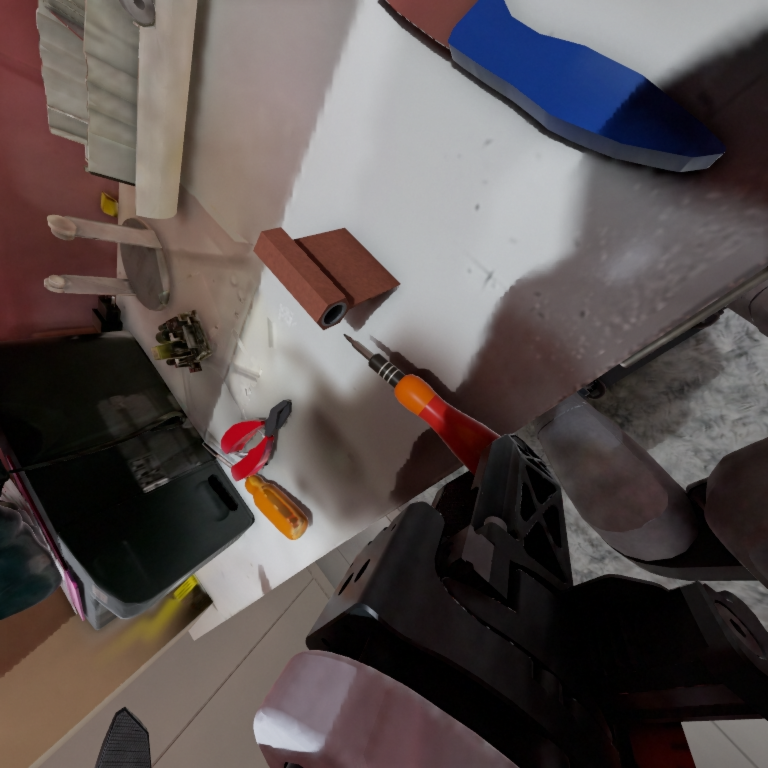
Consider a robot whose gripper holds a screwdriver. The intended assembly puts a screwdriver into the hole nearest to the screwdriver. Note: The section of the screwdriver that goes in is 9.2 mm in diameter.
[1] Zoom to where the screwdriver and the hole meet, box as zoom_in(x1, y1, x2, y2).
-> zoom_in(290, 290, 400, 400)
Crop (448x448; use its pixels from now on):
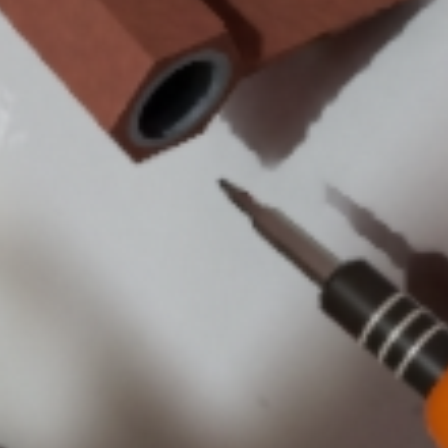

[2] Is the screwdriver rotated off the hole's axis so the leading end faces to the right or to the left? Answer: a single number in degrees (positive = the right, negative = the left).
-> -8

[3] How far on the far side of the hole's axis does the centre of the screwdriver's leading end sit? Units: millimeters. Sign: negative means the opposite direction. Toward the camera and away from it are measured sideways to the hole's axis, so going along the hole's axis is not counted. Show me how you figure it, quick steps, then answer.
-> Leading end at (219, 180), hole at (180, 100)
Gap along the axis ≈ 7.2 mm
Pushed straight in, it lands at (186, 143)
Its miss has a component of 35.8 px further from the camera
Scale that way ≈ 3.53 px/mm
Offset = 35.8 / 3.53 = 10.1 mm
Answer: 10.1

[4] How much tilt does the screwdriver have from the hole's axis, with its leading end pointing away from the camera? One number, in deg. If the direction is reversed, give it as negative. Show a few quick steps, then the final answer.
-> If it were straight, the screwdriver would be seen about 66° from end-on
It's seen about 65° from end-on
Its tail end leans 66 - 65 = 1° nearer to the camera, so its leading end points further from the camera
Answer: 1

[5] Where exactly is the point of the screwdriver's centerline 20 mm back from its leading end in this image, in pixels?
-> (326, 270)

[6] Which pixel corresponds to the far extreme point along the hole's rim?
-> (196, 119)

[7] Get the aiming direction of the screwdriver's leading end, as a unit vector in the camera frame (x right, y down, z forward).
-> [-0.74, -0.64, 0.21]

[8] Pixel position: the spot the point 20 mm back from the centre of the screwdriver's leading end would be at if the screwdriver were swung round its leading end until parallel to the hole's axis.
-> (313, 285)
